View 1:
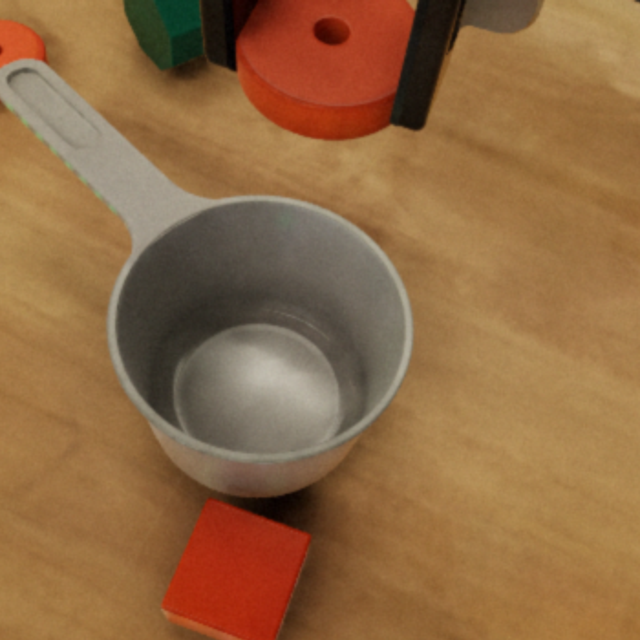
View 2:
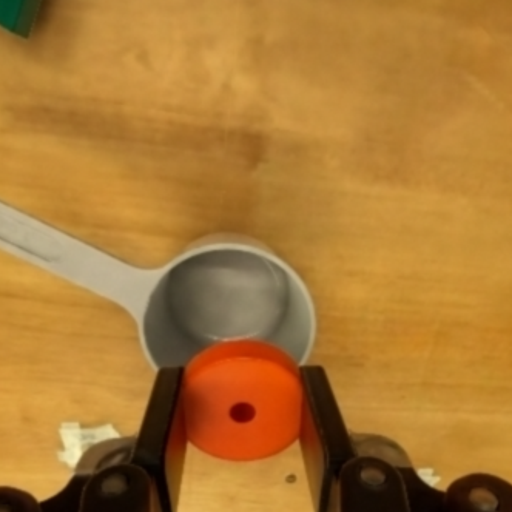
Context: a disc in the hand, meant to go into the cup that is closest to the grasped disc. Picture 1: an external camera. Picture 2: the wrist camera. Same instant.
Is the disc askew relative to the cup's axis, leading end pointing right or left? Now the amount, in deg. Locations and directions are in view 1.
Right, 2°
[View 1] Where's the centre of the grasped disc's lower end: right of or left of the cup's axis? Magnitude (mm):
Right, 8 mm
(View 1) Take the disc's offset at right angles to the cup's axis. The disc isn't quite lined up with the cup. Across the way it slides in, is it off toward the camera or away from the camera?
away
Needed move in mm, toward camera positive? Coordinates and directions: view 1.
15 mm
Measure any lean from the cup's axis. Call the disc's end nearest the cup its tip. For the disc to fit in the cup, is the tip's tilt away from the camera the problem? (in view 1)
Yes
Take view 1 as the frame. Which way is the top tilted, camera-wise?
Toward the camera.
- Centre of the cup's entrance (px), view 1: [265, 316]
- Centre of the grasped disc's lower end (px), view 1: [328, 70]
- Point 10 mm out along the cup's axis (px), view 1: [266, 298]
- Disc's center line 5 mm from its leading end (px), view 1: [330, 52]
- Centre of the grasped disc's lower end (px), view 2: [243, 392]
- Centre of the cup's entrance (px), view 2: [228, 332]
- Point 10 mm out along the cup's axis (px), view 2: [228, 341]
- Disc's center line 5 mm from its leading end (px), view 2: [243, 403]
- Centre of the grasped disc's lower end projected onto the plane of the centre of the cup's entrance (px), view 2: [236, 299]
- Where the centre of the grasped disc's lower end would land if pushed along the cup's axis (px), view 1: [299, 274]
